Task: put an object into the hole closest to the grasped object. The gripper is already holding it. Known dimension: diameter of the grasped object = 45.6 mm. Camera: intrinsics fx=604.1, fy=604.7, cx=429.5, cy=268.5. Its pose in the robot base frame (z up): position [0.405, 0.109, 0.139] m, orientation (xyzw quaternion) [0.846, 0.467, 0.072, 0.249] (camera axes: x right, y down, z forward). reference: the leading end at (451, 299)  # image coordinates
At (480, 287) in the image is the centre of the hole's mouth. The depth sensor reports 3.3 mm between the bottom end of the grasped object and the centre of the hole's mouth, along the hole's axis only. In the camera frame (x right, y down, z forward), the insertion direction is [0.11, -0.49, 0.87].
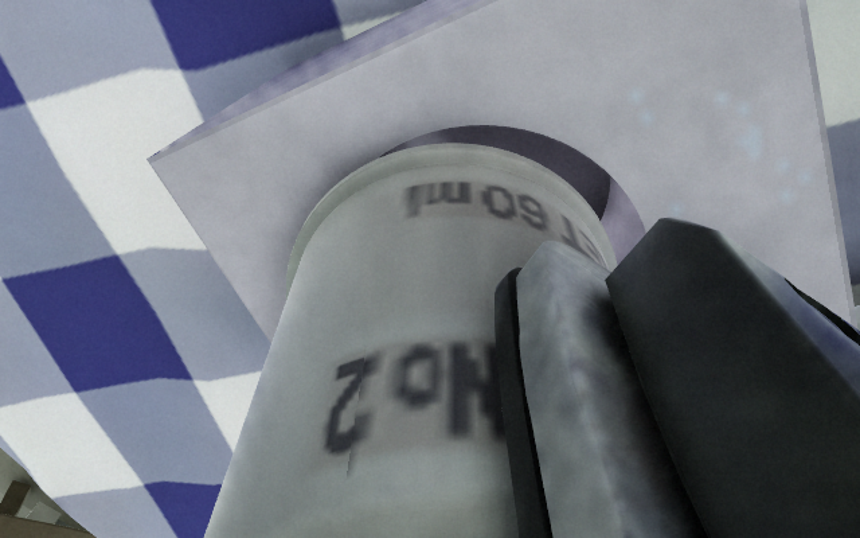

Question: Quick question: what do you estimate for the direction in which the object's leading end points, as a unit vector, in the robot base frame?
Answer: [-0.05, -0.07, -1.00]
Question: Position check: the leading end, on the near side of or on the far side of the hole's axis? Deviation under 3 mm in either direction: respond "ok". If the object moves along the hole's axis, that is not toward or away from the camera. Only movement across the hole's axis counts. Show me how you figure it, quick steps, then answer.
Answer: Leading end at (451, 299), hole at (480, 287)
Gap along the axis ≈ 3.3 mm
Pushed straight in, it lands at (453, 287)
Its miss has a component of 2.6 px to the far side
Scale that way ≈ 5.89 px/mm
Offset = 2.6 / 5.89 = 0.4 mm
Answer: ok
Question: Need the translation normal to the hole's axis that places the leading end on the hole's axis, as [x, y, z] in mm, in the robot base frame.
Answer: [2.1, 3.5, 0.0]
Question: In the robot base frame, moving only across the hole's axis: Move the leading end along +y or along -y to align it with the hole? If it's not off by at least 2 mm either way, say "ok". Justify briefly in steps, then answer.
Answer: Move right ≈ 4.0 mm, along [0.61, 0.79, 0.00]
Move to the far side ≈ -0.4 mm, along [0.79, -0.61, 0.00]
y: 4.0 × 0.79 + -0.4 × -0.61 = 3.4 mm
Answer: +y
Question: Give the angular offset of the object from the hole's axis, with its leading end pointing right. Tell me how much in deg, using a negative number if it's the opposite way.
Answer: -5
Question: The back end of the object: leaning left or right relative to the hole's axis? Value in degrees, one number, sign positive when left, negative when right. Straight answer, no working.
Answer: -5
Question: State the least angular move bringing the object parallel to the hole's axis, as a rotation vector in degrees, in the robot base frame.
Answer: [4, -3, 0]
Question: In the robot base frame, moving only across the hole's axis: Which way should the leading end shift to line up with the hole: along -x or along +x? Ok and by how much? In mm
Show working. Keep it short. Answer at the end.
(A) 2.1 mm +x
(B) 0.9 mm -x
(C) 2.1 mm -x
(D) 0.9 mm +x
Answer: Move right ≈ 4.0 mm, along [0.61, 0.79, 0.00]
Move to the far side ≈ -0.4 mm, along [0.79, -0.61, 0.00]
x: 4.0 × 0.61 + -0.4 × 0.79 = 2.1 mm
Answer: A
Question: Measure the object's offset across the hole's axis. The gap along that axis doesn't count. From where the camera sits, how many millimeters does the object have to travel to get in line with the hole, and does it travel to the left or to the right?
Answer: 4.0 mm, to the right
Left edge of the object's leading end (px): (289, 288)
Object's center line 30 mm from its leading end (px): (454, 464)
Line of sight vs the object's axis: 33 degrees
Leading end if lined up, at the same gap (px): (480, 299)
